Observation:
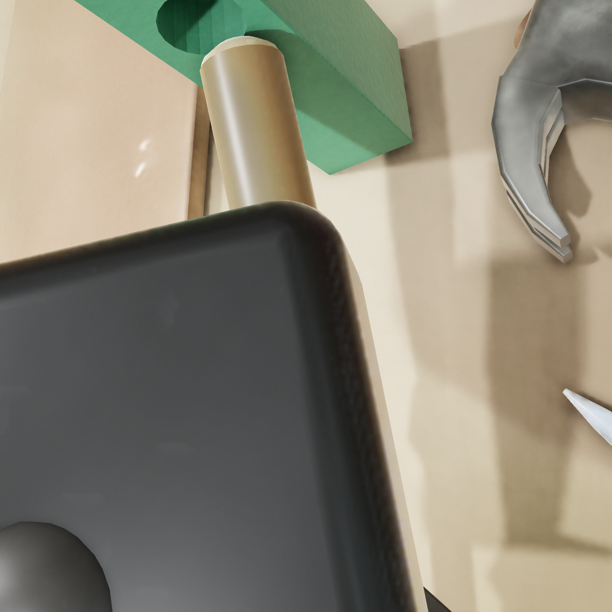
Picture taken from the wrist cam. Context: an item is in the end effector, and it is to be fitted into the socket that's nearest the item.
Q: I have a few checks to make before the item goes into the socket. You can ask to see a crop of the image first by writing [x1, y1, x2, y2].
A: [130, 0, 390, 260]
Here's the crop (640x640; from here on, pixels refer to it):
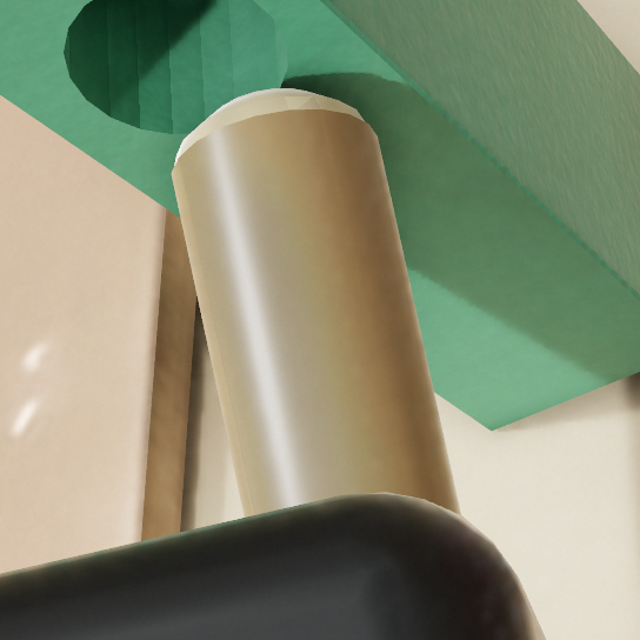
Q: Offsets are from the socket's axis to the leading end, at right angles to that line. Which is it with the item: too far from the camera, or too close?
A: Too far from the camera, 5 mm.
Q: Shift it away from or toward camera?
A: Toward
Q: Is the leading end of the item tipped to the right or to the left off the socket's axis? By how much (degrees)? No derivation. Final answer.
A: left, 9°
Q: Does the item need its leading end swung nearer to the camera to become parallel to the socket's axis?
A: no
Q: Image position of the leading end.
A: x=265, y=114
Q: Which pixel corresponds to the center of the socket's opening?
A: x=177, y=60
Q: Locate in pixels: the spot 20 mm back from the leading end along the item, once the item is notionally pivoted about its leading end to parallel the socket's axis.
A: x=275, y=271
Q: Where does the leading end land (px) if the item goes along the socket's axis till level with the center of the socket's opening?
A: x=263, y=91
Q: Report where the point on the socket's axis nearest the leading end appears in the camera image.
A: x=178, y=83
